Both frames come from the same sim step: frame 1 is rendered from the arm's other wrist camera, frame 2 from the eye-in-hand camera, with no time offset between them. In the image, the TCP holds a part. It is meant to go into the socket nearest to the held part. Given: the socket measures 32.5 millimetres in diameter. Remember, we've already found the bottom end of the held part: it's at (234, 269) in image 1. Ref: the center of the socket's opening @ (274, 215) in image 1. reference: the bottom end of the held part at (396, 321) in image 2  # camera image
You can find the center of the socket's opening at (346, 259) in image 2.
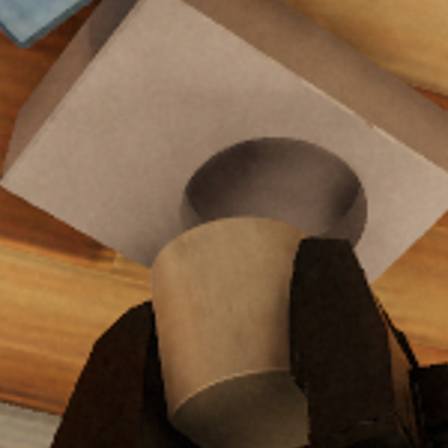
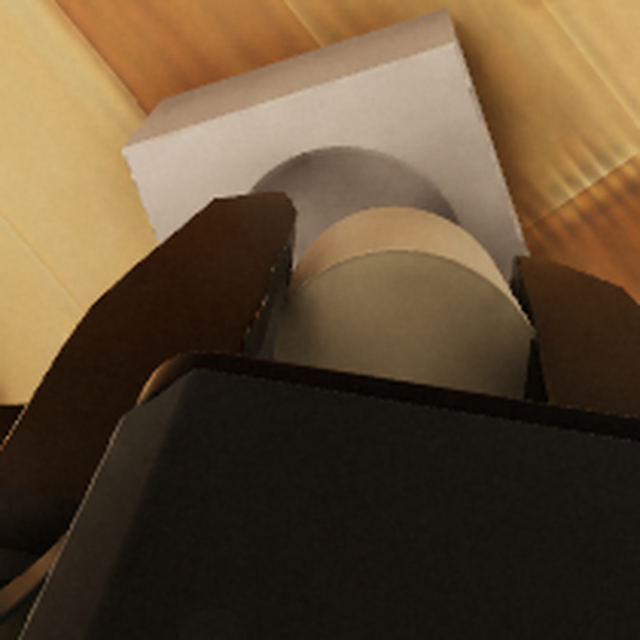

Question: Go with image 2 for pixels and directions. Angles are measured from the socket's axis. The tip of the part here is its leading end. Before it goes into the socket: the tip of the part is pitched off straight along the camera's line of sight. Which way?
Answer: Away from the lens
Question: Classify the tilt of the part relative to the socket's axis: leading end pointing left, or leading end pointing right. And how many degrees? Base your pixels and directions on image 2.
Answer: 0°
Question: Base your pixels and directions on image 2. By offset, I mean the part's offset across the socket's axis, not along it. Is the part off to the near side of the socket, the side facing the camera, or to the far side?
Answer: far
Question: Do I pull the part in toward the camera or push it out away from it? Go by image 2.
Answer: Pull it in toward the camera, 1.8 mm.
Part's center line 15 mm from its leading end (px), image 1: (247, 343)
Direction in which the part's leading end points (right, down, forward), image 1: [-0.17, -0.70, 0.69]
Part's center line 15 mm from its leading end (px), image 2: (398, 357)
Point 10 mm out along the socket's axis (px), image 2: (342, 295)
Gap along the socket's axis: 12.0 mm
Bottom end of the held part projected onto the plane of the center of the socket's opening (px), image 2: (396, 276)
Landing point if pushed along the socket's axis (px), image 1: (234, 224)
